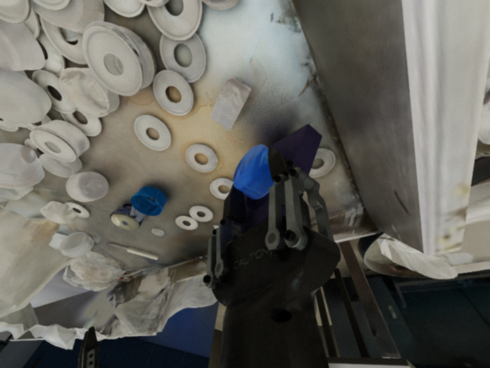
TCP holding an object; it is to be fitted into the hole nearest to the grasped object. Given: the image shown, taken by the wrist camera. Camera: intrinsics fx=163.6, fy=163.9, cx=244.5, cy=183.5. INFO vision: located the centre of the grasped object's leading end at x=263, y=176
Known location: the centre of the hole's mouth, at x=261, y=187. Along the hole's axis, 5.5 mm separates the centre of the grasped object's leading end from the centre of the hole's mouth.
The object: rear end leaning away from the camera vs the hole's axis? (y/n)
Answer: No

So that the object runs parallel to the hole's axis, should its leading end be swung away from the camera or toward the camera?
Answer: Toward

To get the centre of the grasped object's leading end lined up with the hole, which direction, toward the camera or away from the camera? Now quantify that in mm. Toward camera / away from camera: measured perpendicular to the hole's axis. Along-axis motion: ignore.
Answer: Unclear from this view: probably between 9.0 mm toward and 3.0 mm away. A closer look or another angle would help.
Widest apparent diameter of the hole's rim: 52 px
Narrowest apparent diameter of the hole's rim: 21 px
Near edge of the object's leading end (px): x=276, y=183
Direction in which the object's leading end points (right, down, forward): [0.77, 0.47, 0.44]
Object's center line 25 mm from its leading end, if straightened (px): x=246, y=164
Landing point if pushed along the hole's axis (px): x=267, y=178
